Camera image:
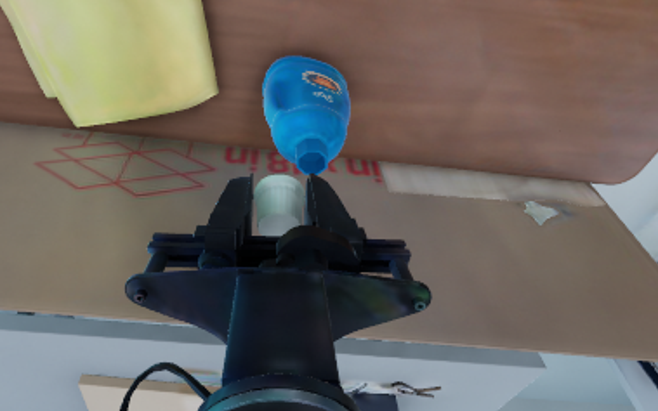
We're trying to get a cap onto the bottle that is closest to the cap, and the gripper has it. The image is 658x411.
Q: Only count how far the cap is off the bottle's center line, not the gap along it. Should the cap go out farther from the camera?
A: Yes
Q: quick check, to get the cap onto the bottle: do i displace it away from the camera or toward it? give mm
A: away from the camera, 10 mm
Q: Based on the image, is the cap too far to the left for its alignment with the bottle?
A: Yes
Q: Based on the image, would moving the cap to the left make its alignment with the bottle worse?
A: Yes
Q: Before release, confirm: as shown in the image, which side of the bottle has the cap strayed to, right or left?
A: Left
